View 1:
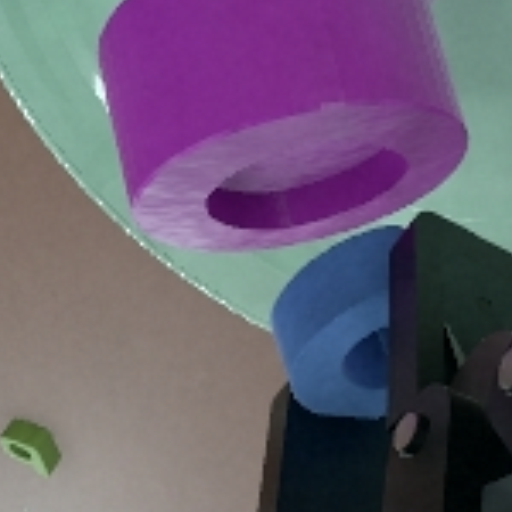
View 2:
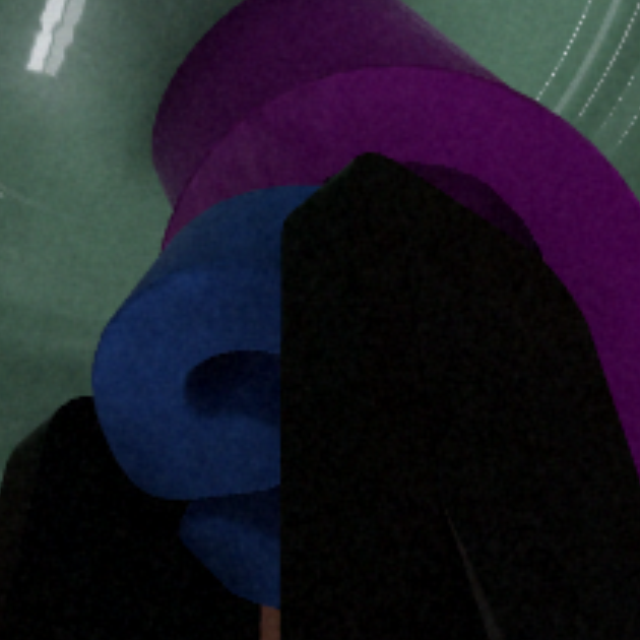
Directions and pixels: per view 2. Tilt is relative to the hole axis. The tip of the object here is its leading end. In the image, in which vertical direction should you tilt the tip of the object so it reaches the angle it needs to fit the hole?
Down

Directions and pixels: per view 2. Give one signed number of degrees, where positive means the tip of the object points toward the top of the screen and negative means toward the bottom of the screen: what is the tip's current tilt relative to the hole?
21.8

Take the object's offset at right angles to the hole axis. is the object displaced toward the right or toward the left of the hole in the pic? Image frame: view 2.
toward the left

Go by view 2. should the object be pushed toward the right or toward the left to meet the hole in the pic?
toward the right

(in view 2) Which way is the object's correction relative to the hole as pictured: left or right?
Right

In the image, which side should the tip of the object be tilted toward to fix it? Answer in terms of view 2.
Left

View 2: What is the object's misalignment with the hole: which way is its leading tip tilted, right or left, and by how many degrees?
Right, 7.9 degrees

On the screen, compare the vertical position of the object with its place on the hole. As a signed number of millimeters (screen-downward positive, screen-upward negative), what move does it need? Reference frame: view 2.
+2.2 mm

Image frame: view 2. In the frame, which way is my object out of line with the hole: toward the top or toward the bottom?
top

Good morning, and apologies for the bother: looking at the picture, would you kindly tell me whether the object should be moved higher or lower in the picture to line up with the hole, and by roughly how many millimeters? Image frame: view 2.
Lower, by 2.2 mm
